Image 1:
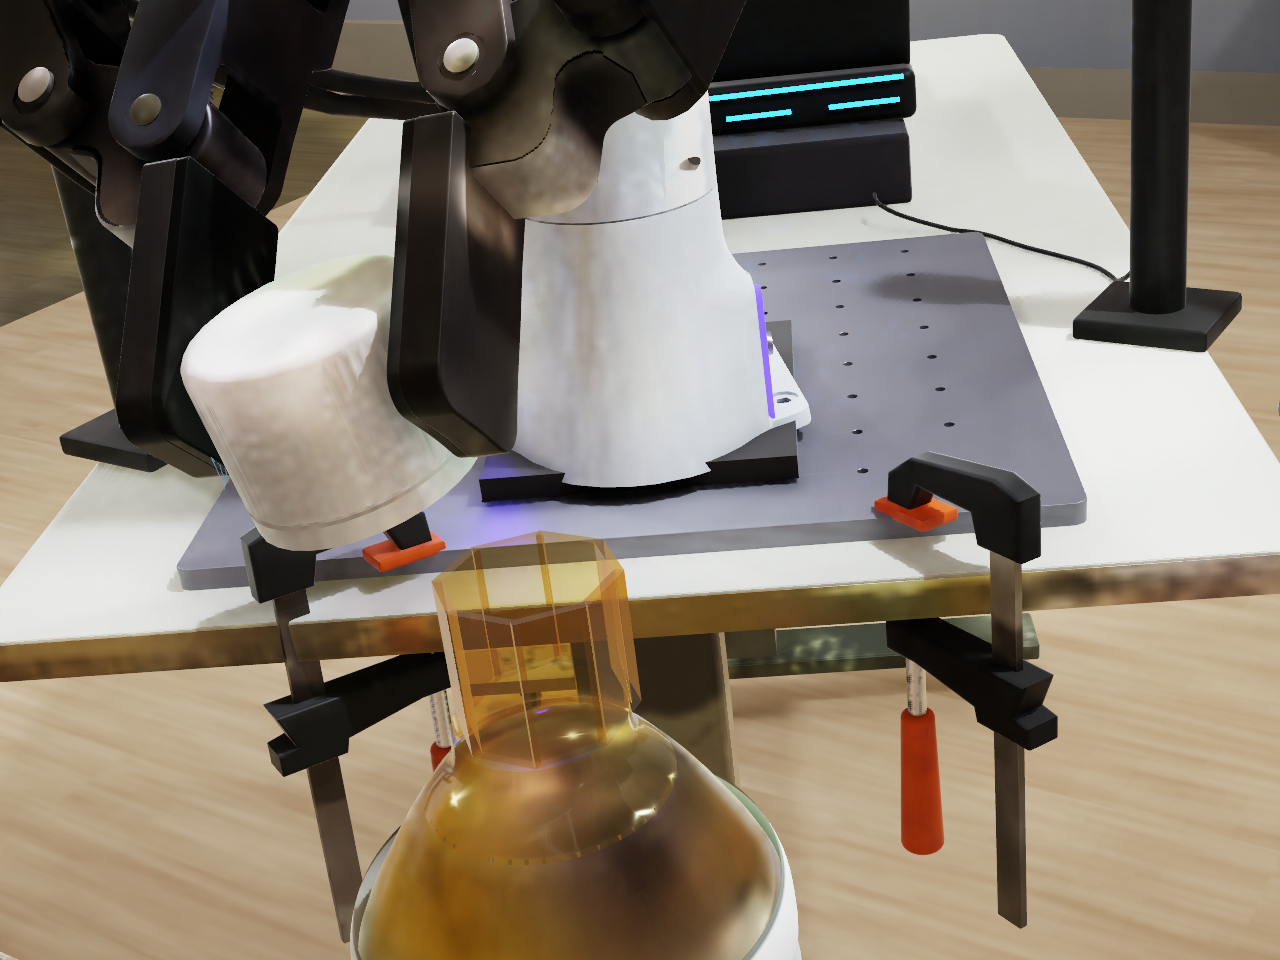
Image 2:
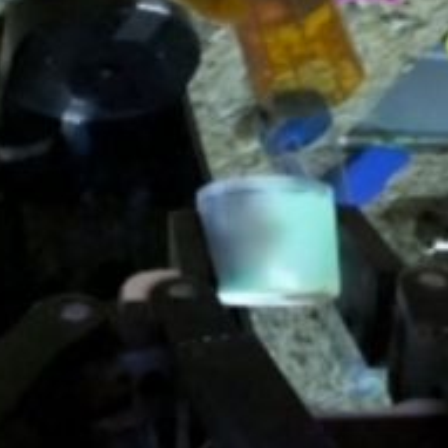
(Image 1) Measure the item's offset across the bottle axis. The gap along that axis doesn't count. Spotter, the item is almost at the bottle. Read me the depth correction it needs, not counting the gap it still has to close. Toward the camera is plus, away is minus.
-3.6 mm
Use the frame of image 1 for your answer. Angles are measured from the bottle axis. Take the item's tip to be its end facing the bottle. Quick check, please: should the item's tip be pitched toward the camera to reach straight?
Yes
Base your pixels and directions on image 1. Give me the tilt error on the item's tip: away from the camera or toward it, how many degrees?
Away from the camera, 4°
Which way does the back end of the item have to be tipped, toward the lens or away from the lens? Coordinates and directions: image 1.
Away from the lens
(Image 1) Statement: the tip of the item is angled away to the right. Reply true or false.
true
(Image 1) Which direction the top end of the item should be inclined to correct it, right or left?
It should be inclined to the right.
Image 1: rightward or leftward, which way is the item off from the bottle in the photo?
leftward
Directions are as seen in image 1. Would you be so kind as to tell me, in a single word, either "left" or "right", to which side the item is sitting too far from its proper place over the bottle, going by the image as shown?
left
